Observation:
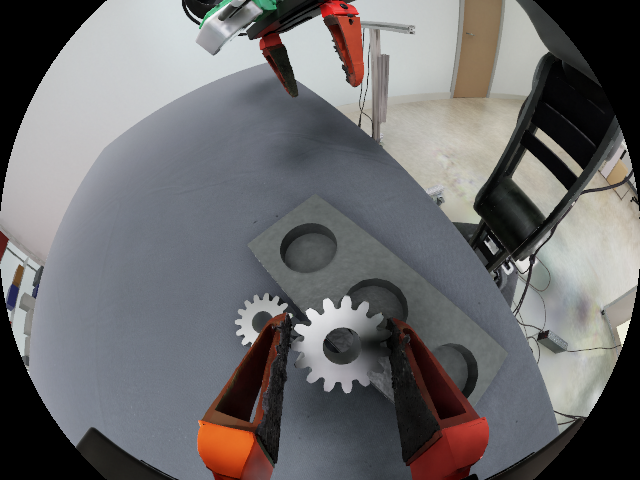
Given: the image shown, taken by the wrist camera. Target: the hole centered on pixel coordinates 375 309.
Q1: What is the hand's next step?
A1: Swing the held gear's rear end 6 degrees to the left and 14 degrees toward the top of the picture, pivoting on its bottom. Move the held gear 23.6 mm to the right and 21.5 mm toward the top of the picture. Then guide it straight in.
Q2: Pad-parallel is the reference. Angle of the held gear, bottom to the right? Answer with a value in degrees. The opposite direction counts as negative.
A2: 0
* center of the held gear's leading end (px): [338, 338]
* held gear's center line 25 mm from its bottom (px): [342, 346]
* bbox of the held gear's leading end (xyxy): [297, 298, 378, 376]
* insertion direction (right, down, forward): [0.13, 0.54, 0.83]
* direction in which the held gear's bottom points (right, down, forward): [0.02, 0.32, 0.95]
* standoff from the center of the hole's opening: 27.4 mm
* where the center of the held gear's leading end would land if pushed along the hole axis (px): [340, 343]
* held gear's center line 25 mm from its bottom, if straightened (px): [335, 331]
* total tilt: 16 degrees
